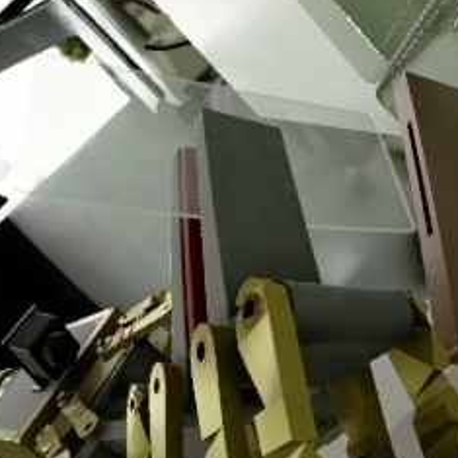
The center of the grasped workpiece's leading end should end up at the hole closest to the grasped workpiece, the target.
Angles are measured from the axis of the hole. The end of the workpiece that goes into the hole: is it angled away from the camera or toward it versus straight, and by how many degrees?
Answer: Away from the camera, 12°
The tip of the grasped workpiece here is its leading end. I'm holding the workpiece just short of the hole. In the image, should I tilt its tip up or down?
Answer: Down
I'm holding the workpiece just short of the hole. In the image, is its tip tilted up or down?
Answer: Up
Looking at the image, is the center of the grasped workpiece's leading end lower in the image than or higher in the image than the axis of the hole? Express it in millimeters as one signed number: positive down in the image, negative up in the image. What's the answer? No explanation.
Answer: +0.6
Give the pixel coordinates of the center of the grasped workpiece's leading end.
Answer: [392, 168]
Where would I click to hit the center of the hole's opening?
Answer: [419, 173]
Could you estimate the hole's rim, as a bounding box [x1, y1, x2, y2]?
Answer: [406, 119, 433, 238]
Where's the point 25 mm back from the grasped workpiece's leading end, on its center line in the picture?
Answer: [324, 160]
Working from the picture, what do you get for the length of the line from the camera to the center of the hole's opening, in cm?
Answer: 18.0 cm
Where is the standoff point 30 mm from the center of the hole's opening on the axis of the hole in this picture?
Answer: [334, 151]
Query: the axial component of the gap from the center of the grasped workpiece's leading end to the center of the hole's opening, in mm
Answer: 8.8
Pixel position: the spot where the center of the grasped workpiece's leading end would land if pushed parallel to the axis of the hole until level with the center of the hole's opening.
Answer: [415, 174]
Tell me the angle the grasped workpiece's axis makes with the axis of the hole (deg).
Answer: 13
